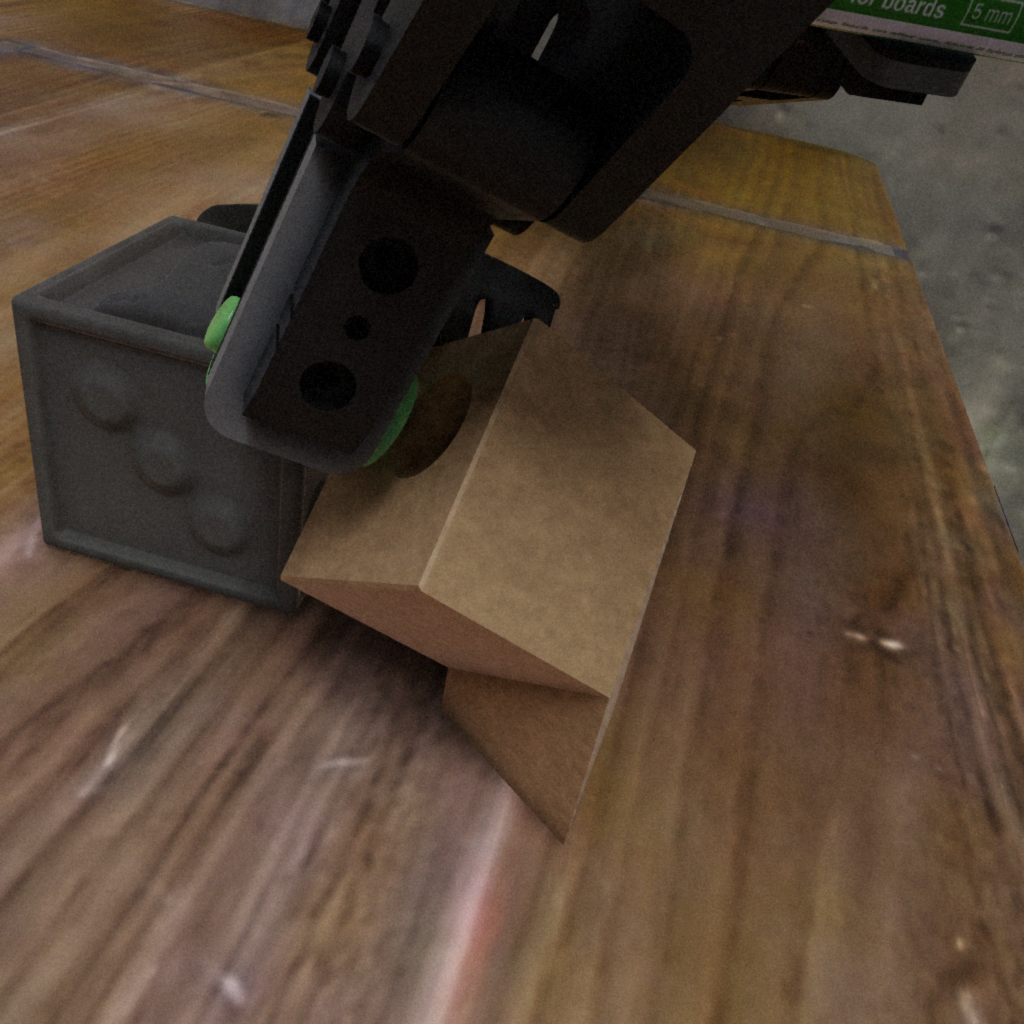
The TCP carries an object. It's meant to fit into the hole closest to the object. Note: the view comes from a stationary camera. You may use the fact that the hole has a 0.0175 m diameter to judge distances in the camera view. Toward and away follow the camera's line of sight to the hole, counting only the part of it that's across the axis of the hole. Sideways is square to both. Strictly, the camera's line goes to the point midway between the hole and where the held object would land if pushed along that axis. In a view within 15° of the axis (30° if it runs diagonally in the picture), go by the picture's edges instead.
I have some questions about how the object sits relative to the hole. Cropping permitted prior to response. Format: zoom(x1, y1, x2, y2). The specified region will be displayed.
zoom(80, 180, 530, 630)
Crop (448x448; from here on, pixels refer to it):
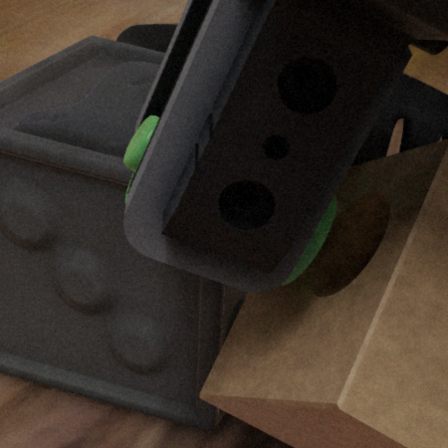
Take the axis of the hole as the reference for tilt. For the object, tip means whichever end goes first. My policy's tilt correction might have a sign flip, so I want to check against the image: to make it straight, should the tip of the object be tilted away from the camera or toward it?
The tip should be tilted away from the camera.
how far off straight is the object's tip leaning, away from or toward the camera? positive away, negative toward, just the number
-3°
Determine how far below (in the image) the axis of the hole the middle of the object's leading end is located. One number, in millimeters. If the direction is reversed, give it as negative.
2.8
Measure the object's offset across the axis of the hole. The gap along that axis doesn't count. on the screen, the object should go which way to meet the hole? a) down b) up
b
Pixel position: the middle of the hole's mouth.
[348, 243]
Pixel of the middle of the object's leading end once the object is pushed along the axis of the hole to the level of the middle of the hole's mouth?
[325, 251]
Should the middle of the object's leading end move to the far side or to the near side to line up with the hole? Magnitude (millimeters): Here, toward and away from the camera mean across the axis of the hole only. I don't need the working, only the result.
Near side, 5.1 mm
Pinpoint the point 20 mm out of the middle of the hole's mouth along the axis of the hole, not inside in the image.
[234, 164]
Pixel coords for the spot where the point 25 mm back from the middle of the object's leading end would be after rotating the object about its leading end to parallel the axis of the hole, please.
[157, 138]
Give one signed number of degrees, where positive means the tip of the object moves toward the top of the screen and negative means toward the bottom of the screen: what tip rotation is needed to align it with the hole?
-3
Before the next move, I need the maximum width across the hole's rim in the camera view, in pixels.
122 px
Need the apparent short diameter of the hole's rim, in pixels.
52 px
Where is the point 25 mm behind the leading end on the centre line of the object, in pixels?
[150, 146]
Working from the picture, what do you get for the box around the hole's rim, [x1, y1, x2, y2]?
[308, 191, 390, 296]
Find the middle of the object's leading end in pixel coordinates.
[305, 238]
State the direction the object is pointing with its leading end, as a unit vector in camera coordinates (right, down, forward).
[0.76, 0.44, 0.48]
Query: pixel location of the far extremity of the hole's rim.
[327, 230]
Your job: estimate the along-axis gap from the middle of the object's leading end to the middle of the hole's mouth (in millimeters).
3.8 mm
